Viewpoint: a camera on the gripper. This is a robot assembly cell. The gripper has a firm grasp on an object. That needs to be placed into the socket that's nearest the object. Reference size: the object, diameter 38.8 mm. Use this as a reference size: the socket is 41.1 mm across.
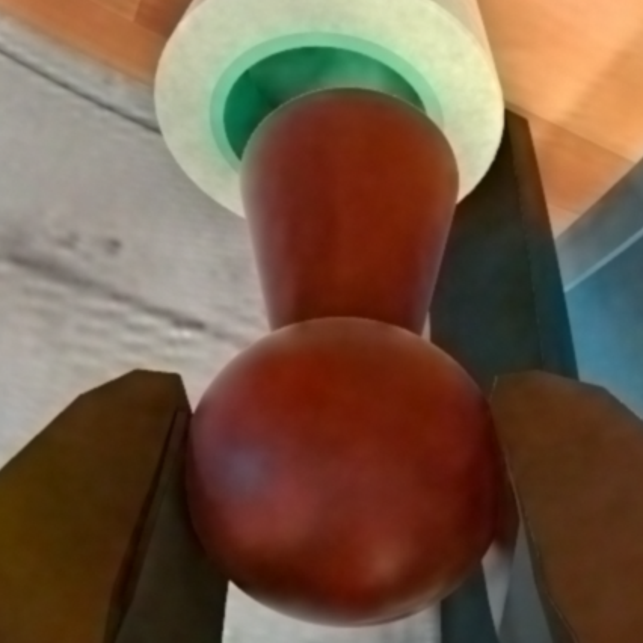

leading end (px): [348, 186]
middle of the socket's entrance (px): [325, 133]
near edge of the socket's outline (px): [332, 47]
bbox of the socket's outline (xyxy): [223, 46, 429, 202]
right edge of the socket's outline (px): [427, 143]
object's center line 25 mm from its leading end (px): [346, 278]
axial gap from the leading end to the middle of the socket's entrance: 1.45 cm
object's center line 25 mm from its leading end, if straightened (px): [340, 308]
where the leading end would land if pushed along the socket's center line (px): [352, 132]

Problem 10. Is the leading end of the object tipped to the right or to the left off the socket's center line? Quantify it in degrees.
0.7 deg left

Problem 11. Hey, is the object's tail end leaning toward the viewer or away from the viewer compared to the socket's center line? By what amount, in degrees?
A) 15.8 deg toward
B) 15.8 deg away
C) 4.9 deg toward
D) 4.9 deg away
A

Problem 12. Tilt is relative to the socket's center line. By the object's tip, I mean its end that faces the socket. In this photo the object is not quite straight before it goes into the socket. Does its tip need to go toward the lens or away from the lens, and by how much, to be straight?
Toward the lens, 15.8°

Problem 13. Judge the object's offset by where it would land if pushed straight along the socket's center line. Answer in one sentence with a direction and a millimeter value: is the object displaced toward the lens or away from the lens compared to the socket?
It is displaced 1.1 mm toward the lens.
